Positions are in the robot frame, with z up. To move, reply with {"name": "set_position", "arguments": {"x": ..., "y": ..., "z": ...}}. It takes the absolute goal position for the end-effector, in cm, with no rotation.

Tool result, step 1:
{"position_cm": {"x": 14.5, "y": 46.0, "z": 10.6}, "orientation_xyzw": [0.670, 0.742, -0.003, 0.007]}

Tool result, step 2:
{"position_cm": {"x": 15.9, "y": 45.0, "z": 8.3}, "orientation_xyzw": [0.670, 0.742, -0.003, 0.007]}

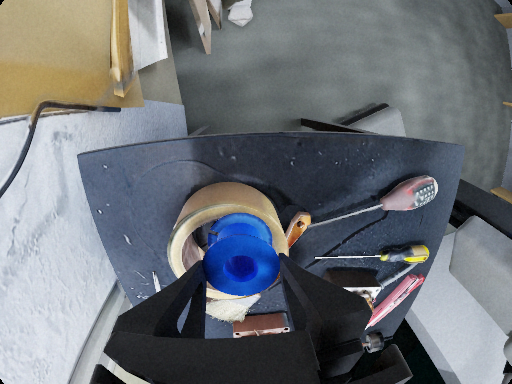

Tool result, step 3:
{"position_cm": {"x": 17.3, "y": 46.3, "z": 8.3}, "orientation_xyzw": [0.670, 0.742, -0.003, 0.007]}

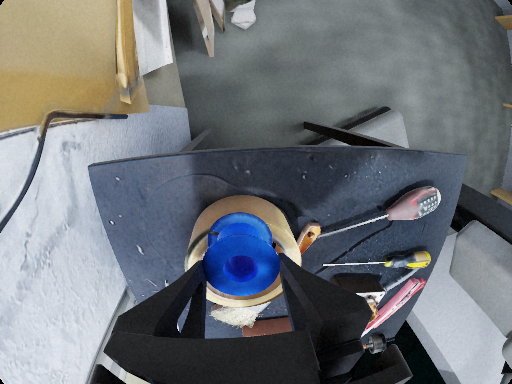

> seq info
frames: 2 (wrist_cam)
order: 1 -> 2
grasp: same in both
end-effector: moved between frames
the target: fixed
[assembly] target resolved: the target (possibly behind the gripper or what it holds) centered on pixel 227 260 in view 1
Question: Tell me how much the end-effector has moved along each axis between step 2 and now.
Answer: {"x": 1.4, "y": 1.3, "z": 0.0}
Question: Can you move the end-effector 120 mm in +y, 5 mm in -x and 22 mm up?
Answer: {"name": "set_position", "arguments": {"x": 16.8, "y": 58.3, "z": 10.5}}
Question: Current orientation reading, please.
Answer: [0.670, 0.742, -0.003, 0.007]
